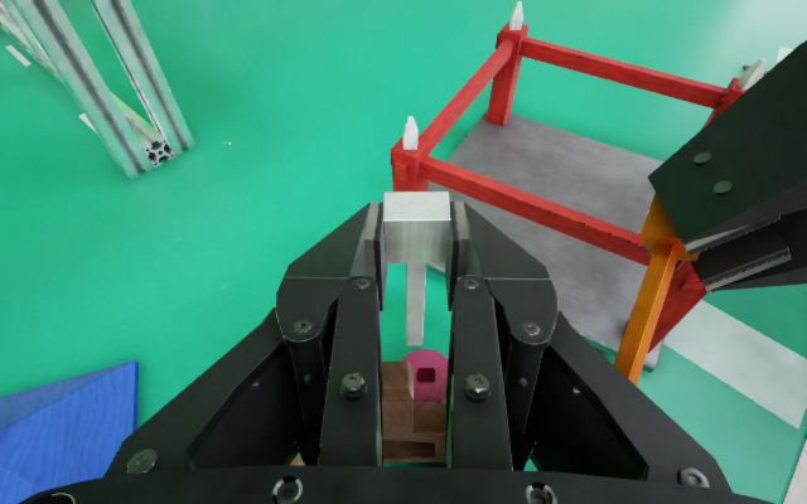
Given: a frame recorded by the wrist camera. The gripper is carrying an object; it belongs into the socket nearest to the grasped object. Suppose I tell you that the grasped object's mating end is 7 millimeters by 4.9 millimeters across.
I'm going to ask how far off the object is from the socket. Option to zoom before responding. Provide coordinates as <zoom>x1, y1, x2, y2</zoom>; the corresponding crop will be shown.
<zoom>350, 290, 480, 420</zoom>
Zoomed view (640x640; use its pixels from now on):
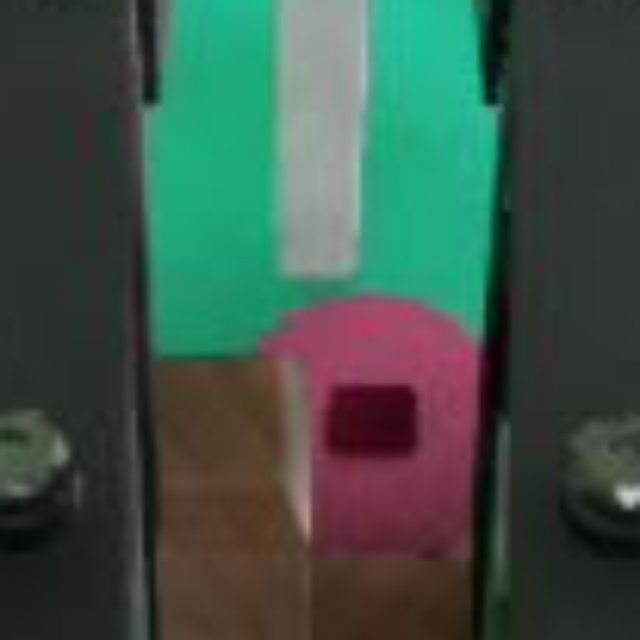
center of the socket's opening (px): (370, 420)
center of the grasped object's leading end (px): (315, 264)
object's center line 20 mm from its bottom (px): (317, 149)
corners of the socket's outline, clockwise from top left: (321, 385), (416, 384), (420, 456), (323, 457)
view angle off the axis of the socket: 23 degrees
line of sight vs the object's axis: 28 degrees
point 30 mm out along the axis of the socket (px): (381, 290)
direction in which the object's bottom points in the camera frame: [0.01, 0.64, 0.77]
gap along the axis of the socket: 34.6 mm
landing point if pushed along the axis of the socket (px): (311, 417)
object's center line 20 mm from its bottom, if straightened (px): (319, 155)
